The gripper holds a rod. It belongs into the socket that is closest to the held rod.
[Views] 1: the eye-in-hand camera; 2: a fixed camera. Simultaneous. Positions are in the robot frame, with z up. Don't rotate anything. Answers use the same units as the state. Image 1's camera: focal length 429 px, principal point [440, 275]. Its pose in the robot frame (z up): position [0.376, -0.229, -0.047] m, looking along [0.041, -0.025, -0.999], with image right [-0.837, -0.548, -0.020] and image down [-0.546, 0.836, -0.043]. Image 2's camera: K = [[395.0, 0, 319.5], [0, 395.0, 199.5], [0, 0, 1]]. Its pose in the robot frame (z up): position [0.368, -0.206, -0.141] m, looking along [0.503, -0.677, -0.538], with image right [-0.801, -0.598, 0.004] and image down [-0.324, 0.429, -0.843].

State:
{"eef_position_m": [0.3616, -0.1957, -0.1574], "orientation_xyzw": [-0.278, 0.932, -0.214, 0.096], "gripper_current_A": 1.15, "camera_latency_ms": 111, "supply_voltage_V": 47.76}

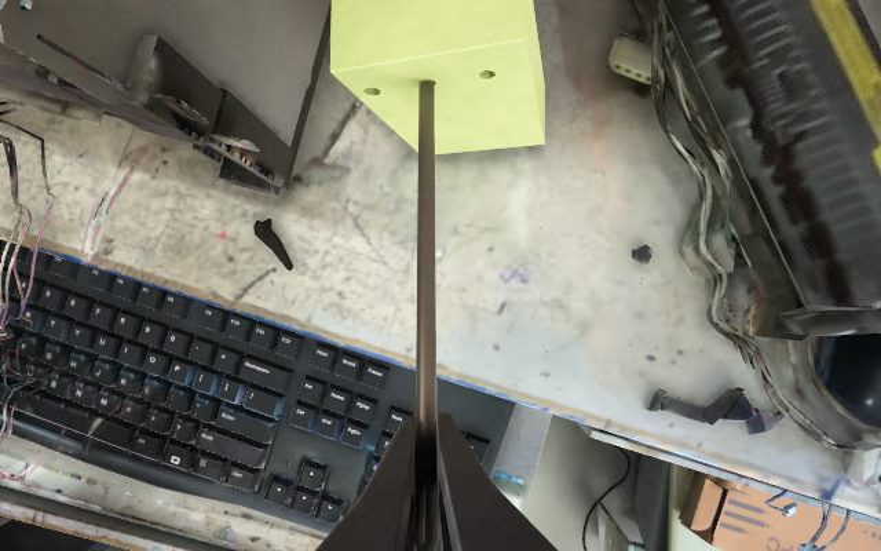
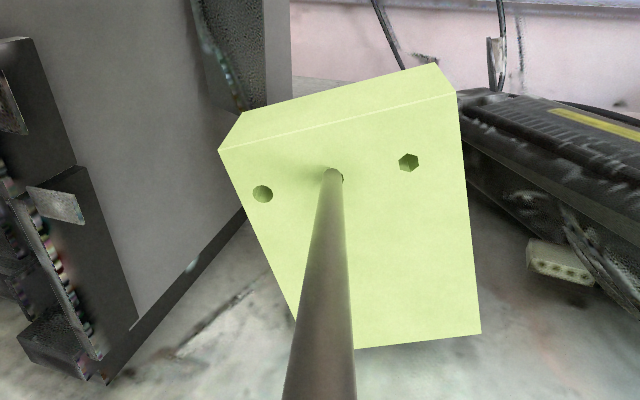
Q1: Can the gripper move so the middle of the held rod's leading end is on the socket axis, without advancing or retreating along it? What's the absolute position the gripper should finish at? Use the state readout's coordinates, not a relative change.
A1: [0.3614, -0.1958, -0.1591]
